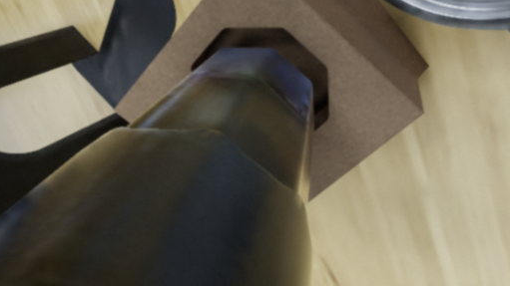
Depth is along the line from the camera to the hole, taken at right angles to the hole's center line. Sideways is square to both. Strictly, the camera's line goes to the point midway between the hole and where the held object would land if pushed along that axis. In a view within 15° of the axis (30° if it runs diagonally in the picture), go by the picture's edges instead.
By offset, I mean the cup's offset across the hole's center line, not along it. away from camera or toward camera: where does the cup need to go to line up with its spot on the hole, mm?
toward camera, 4.9 mm
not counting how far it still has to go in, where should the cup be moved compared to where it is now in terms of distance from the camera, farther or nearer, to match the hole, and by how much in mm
nearer, 4.9 mm
